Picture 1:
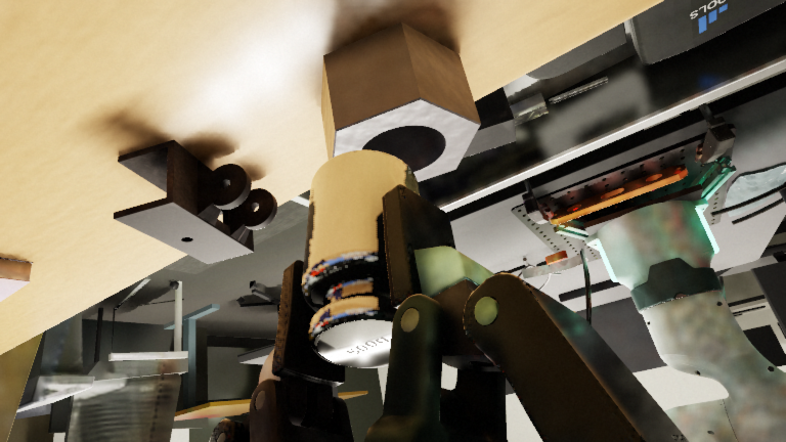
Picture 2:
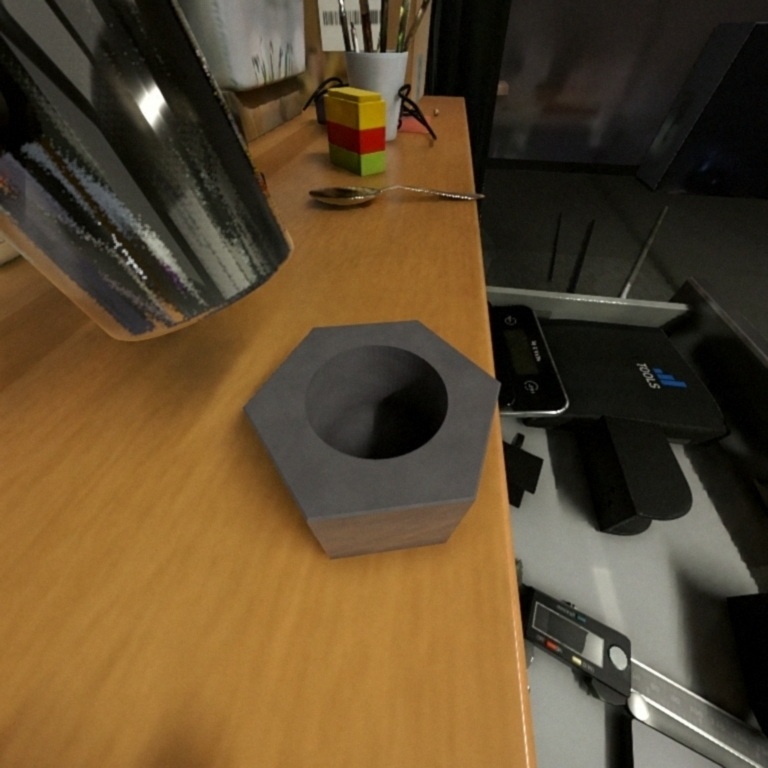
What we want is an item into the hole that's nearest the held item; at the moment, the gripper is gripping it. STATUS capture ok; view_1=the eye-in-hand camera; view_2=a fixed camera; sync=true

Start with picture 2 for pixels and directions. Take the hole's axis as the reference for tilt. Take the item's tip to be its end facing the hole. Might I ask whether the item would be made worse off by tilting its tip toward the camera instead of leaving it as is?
Yes
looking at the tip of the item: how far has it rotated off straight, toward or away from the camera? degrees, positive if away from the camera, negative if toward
-12°
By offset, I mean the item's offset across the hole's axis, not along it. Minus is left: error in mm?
-30.4 mm
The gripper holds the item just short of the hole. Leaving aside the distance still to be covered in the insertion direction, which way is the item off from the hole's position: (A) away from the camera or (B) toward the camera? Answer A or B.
A
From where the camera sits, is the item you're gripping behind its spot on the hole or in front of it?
Behind
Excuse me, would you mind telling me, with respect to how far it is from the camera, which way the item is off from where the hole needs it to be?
Too far from the camera
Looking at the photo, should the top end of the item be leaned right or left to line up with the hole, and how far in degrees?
Right, 14°
